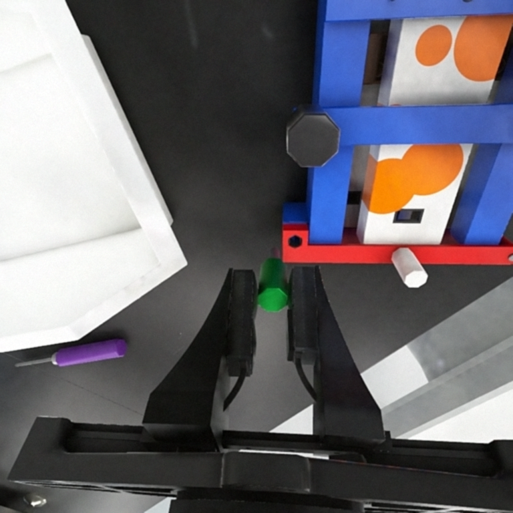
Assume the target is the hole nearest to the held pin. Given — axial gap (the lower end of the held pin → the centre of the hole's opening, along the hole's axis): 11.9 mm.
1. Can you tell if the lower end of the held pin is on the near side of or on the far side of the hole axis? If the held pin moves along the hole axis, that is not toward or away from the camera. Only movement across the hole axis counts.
Near side
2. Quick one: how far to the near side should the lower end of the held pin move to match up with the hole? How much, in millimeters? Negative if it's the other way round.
-2
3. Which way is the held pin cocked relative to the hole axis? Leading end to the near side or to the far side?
Far side
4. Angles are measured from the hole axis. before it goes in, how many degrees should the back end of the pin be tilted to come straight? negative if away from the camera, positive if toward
-3.8°
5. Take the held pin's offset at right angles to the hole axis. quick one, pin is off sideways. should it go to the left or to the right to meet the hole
to the right
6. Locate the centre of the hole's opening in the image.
(295, 241)
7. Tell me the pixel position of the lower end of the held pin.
(274, 248)
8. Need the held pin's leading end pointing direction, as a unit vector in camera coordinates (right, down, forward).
[0.07, -0.48, 0.88]
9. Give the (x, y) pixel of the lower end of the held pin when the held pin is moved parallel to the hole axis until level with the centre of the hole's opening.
(275, 239)
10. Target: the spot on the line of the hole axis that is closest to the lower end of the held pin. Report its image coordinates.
(295, 251)
